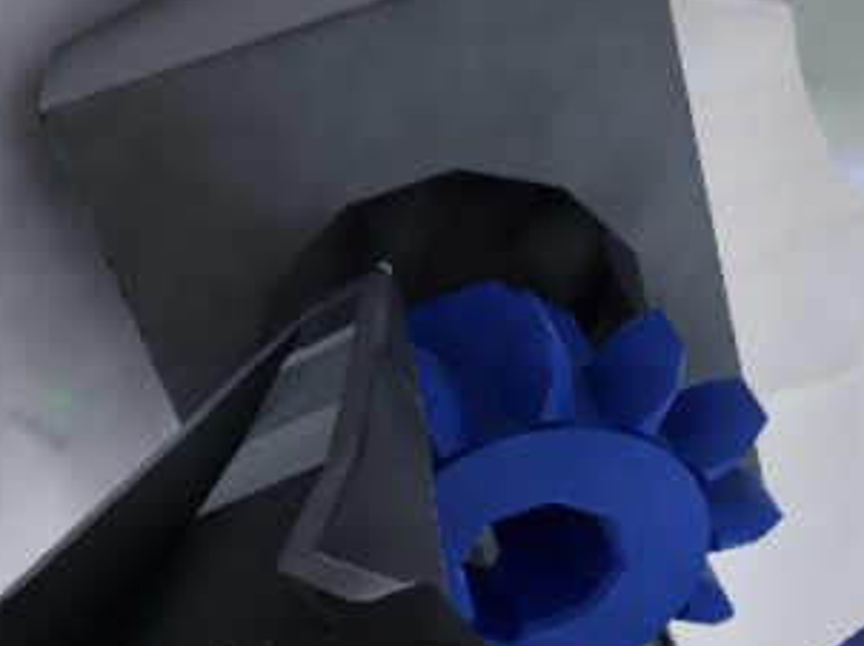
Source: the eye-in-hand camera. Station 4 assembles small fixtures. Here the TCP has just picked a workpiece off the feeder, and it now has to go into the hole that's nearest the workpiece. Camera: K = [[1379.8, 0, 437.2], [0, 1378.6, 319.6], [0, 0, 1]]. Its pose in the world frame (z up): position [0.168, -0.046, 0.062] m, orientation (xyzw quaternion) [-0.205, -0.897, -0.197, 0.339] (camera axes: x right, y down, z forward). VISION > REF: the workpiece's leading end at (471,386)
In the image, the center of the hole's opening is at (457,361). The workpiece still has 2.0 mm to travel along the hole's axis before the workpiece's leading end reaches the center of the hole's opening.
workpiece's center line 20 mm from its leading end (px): (515,502)
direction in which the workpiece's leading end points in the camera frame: [-0.20, -0.54, 0.82]
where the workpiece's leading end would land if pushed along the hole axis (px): (467,377)
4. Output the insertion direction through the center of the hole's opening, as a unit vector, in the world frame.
[-0.57, 0.00, -0.82]
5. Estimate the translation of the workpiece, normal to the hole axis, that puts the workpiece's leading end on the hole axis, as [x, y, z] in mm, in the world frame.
[0.5, -2.4, -0.4]
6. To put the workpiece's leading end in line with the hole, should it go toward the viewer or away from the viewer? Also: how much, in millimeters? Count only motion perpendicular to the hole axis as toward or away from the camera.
toward, 2.5 mm
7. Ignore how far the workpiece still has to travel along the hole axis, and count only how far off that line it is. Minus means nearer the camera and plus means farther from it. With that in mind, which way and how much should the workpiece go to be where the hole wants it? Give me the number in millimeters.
-2.5 mm
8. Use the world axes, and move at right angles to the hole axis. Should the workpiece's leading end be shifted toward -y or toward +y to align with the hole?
-y
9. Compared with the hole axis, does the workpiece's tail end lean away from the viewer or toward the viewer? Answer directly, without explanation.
away
